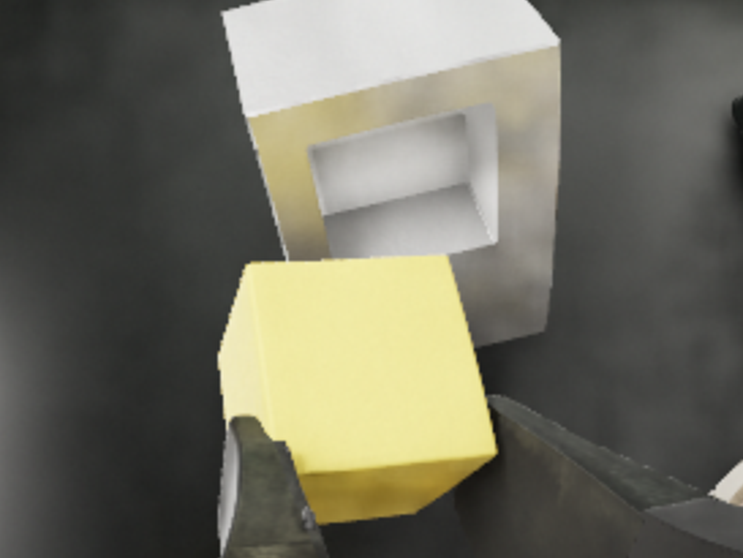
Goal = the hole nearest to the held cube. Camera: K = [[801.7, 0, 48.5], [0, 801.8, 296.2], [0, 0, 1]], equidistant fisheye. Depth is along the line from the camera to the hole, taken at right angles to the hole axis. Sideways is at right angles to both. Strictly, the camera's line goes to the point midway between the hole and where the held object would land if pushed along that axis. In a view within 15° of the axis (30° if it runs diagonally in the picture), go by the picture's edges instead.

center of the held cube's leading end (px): x=326, y=307
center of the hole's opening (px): x=411, y=196
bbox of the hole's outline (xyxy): [305, 100, 498, 280]
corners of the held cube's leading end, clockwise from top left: x=245, y=260, x=450, y=251, x=386, y=343, x=216, y=354
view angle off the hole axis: 43°
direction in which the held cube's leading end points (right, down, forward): [-0.03, -0.88, 0.48]
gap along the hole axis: 26 mm
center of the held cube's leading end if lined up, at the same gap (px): x=445, y=291
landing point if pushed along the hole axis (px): x=304, y=210

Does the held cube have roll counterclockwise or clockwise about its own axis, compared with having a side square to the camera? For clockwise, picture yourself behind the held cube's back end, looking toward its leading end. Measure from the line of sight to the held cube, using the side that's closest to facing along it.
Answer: clockwise

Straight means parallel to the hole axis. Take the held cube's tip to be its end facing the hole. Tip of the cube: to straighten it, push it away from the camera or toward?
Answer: Away

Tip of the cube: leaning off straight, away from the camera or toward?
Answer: Toward

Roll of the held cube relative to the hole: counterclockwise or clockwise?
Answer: clockwise

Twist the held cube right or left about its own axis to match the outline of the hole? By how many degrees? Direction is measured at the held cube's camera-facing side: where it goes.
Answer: left, 20°

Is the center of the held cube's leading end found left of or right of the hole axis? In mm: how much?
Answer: left, 21 mm

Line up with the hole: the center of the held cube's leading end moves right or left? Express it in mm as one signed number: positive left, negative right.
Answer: -21

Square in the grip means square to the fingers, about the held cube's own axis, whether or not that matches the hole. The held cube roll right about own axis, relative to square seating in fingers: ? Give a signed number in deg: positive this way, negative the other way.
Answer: -1
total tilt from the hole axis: 16°
